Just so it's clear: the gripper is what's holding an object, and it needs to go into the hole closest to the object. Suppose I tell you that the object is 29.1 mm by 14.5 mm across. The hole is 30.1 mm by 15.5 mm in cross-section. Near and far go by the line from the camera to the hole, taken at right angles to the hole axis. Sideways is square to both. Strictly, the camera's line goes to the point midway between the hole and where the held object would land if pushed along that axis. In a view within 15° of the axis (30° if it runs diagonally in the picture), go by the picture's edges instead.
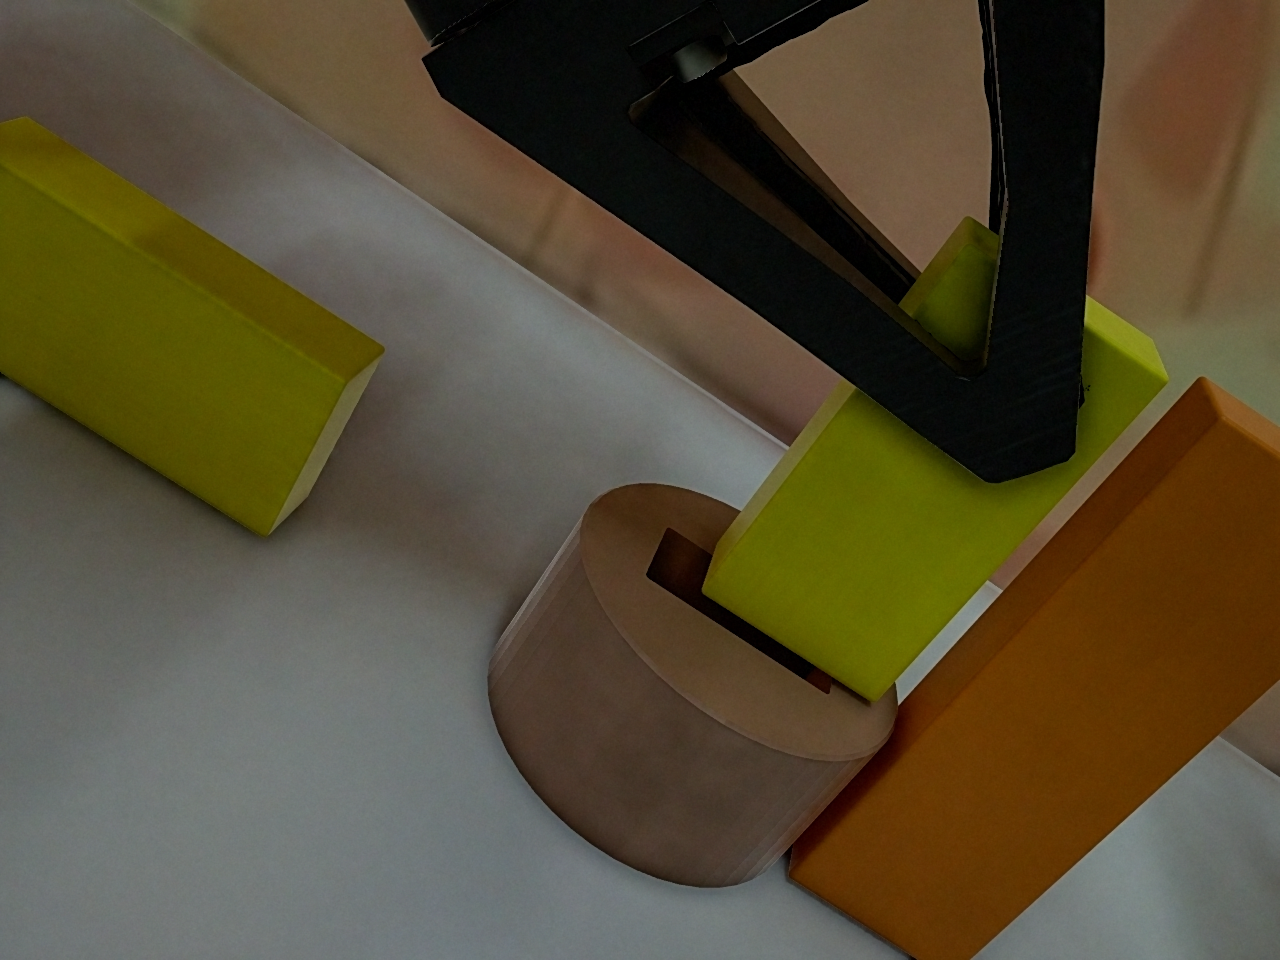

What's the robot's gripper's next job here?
Shift the object 6.4 mm left and 3.6 mm to the near side. Then guide it straight in.
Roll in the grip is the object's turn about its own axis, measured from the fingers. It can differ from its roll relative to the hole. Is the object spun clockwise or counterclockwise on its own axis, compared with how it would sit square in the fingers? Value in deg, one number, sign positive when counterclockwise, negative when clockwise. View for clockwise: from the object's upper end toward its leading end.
0
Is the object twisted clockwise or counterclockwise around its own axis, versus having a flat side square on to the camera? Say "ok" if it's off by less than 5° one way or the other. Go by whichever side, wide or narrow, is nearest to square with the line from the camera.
counterclockwise
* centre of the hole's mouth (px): (745, 608)
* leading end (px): (792, 622)
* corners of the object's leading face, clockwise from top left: (715, 544), (879, 649), (874, 706), (698, 593)
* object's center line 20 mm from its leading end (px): (875, 523)
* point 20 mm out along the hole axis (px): (826, 505)
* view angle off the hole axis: 61°
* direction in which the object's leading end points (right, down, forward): [-0.50, 0.73, 0.47]
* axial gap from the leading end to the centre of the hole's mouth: 0.9 mm
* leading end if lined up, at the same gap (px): (749, 603)
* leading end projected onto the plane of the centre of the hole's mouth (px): (788, 627)
